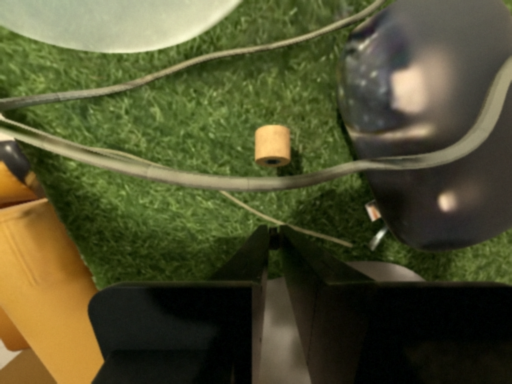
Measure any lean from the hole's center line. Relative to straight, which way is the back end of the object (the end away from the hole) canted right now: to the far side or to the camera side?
Far side
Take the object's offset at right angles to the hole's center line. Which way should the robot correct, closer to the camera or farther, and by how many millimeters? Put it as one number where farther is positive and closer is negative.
-4.2 mm
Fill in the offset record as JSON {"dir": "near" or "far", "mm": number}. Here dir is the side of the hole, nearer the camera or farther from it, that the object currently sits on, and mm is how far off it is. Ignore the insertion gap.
{"dir": "far", "mm": 4.2}
